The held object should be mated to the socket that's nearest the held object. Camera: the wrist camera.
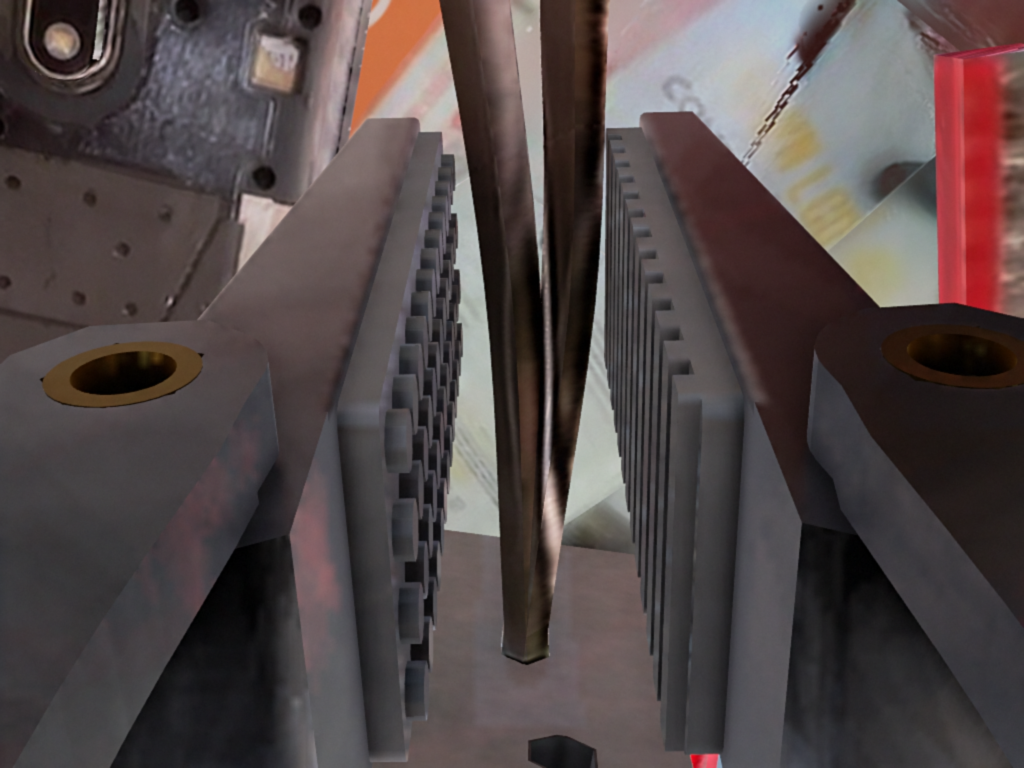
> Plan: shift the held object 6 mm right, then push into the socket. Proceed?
No. Tilt the held object's back end 6.2° right and 9.8° away from the camera, pivoting on its leading end. Then make that move, and guide it straight in.
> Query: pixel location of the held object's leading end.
[525, 649]
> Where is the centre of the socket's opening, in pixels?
[562, 754]
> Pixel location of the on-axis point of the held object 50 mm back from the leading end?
[534, 188]
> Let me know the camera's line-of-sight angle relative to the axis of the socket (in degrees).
56.0°
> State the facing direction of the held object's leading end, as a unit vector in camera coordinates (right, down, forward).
[-0.01, 0.89, 0.45]
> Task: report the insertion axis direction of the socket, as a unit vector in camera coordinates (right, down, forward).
[-0.14, 0.94, 0.30]
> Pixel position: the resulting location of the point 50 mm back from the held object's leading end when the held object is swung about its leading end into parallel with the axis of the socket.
[602, 174]
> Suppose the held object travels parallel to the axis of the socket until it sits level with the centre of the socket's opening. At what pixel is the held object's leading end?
[509, 745]
